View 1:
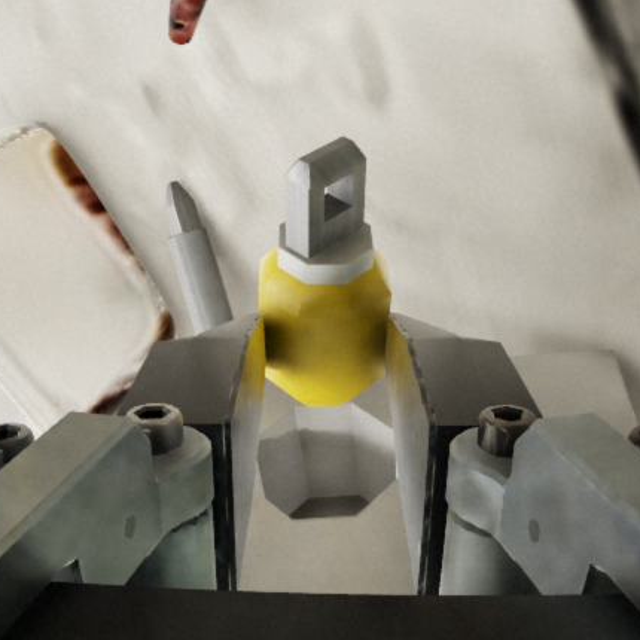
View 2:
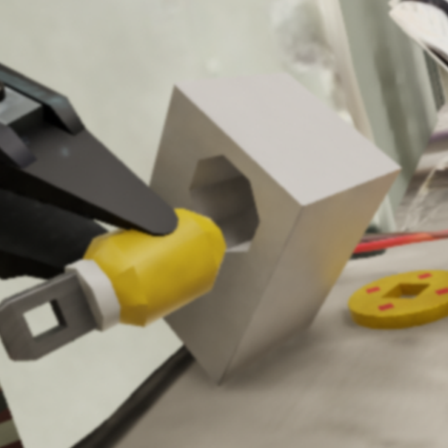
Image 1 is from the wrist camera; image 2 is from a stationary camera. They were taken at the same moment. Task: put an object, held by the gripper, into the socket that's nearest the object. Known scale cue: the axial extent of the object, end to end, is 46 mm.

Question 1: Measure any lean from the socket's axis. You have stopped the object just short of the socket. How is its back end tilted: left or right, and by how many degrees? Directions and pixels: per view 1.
Right, 6.6°

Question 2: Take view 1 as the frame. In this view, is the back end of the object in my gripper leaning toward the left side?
No

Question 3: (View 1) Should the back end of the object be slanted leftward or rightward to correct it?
It should be slanted leftward.

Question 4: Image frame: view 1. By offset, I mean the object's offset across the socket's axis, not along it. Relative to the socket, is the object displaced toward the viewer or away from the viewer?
Away from the viewer

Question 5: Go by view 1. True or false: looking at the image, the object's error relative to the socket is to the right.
True

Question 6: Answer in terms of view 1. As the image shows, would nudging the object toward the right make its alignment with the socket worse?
Yes

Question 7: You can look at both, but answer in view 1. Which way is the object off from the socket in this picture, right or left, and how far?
Right, 1 mm
